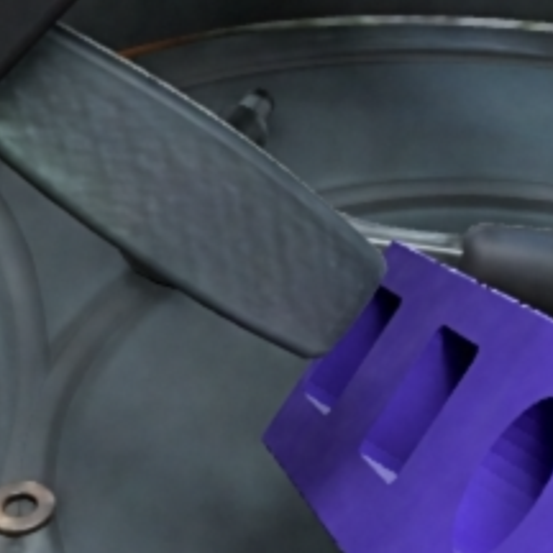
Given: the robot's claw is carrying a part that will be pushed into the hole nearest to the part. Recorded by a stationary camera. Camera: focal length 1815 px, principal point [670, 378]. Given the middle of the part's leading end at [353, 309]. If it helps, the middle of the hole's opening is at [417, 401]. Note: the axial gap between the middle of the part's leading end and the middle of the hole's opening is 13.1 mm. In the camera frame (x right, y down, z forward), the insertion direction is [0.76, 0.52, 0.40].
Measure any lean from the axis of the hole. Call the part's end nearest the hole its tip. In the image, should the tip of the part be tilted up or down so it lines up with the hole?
up
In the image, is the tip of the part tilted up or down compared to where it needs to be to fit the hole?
down
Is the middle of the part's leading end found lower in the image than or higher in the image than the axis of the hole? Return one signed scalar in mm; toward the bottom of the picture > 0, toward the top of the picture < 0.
-5.7
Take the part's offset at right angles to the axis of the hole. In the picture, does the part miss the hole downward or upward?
It misses upward in the picture.
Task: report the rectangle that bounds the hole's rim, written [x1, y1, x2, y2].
[356, 322, 481, 486]
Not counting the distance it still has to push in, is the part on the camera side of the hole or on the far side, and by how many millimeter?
On the far side, 3.9 mm.
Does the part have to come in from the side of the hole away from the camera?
Yes
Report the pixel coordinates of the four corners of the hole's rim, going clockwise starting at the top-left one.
[441, 322], [481, 348], [390, 486], [356, 450]
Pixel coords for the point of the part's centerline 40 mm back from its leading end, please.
[91, 129]
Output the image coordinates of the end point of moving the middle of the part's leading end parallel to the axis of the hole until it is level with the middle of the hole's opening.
[433, 360]
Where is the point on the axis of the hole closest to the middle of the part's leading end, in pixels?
[335, 349]
